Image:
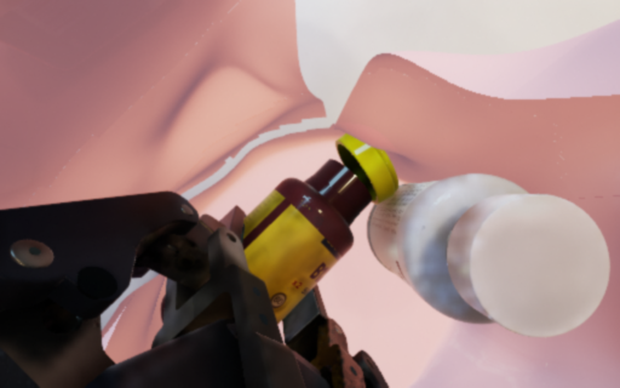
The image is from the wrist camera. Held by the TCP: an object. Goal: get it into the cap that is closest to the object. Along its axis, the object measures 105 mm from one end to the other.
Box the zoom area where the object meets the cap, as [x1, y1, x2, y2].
[210, 90, 430, 310]
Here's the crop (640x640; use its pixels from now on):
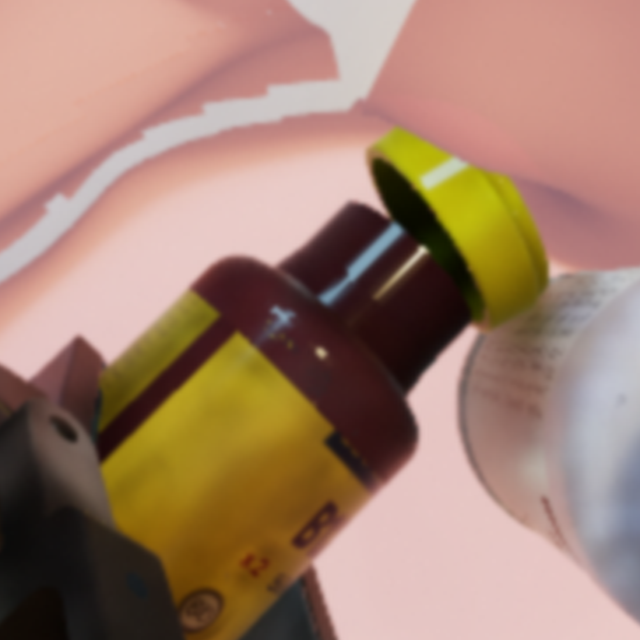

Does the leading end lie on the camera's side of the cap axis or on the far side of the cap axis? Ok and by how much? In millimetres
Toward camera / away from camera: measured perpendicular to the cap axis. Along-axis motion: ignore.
Can't tell exactly from this view: somewhere between 2.0 mm to the camera's side and 12.0 mm to the far side. A closer look or another angle would help.

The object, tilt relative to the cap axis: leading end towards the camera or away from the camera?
Away

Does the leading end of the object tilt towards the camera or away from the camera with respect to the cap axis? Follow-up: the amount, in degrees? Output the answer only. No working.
6° away

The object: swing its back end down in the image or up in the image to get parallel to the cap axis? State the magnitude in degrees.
12° up

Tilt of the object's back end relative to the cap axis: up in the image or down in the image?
Down

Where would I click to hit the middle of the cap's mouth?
x=425, y=241

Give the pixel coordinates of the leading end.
x=406, y=264

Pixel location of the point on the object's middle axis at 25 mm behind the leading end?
x=308, y=362

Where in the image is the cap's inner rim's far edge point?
x=411, y=251

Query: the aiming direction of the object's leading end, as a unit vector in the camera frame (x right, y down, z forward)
[0.71, -0.70, 0.13]

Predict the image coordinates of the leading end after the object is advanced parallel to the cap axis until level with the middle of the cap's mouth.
x=430, y=249
